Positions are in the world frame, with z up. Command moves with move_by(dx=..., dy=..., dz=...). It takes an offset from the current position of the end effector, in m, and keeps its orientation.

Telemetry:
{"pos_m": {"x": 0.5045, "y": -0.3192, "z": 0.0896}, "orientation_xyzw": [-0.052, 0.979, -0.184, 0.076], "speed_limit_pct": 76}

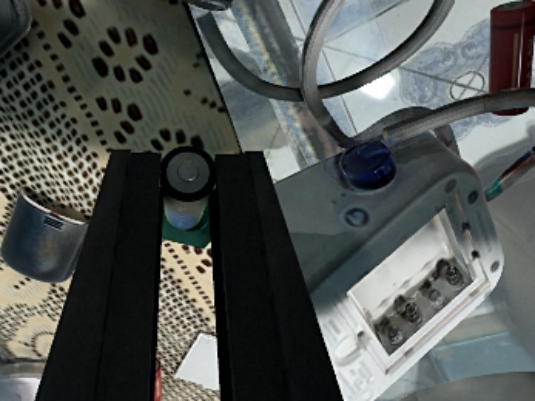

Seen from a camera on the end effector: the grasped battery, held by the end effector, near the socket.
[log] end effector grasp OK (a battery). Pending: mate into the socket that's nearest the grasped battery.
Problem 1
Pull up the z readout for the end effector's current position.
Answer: 0.0896 m
